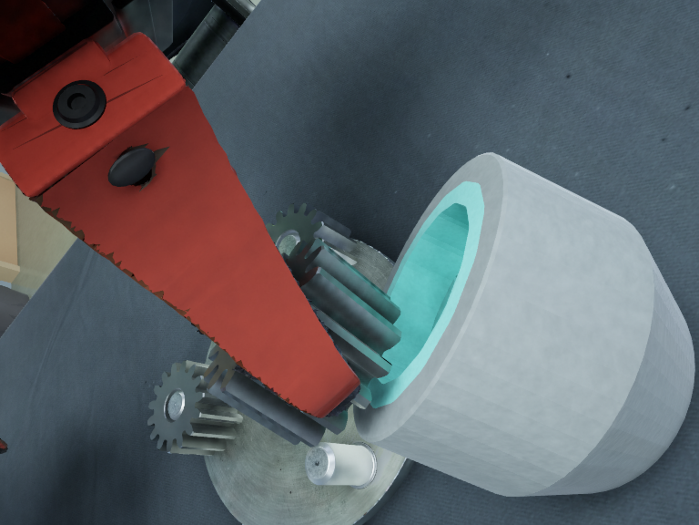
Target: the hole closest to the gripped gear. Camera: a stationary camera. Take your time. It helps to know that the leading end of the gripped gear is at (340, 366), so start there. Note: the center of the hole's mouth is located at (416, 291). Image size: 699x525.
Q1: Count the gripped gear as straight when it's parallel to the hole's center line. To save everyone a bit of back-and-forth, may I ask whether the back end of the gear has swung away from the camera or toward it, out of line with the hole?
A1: Toward
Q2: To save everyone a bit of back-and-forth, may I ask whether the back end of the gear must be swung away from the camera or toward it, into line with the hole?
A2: Away
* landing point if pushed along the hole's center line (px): (375, 381)
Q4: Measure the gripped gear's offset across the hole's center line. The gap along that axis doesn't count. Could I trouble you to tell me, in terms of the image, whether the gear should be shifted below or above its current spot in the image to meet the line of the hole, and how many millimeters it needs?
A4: Above, 24.7 mm
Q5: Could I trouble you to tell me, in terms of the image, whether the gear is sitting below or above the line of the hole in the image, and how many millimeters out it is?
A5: Below, 24.7 mm
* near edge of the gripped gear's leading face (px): (375, 398)
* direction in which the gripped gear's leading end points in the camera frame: [0.72, 0.59, 0.36]
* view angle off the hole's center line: 74°
